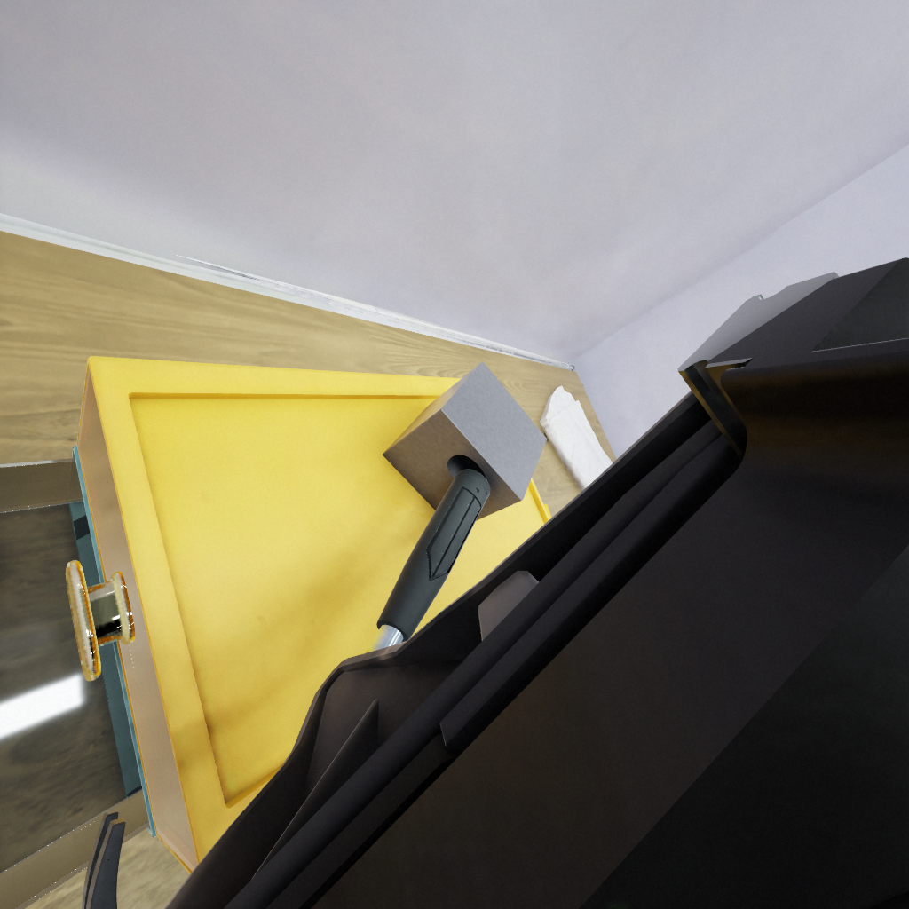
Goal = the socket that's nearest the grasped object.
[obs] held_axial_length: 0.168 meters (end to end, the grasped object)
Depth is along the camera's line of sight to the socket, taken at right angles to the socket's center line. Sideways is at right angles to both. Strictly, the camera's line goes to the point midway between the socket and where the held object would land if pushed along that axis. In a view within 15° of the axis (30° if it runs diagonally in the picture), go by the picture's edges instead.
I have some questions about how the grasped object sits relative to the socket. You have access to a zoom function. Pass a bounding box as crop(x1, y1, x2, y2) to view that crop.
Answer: crop(370, 410, 550, 590)
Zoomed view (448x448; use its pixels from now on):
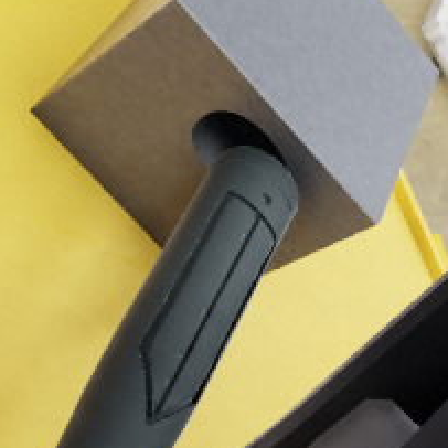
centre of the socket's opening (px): (239,155)
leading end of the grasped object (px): (259,177)
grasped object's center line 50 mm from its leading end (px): (154,368)
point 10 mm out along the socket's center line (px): (220,186)
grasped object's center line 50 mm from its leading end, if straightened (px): (151,367)
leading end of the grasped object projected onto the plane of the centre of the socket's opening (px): (261,175)

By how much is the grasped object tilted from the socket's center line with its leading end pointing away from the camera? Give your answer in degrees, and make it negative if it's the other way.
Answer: 0

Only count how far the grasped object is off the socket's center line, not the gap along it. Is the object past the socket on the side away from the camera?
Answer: Yes

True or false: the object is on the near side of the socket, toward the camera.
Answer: False
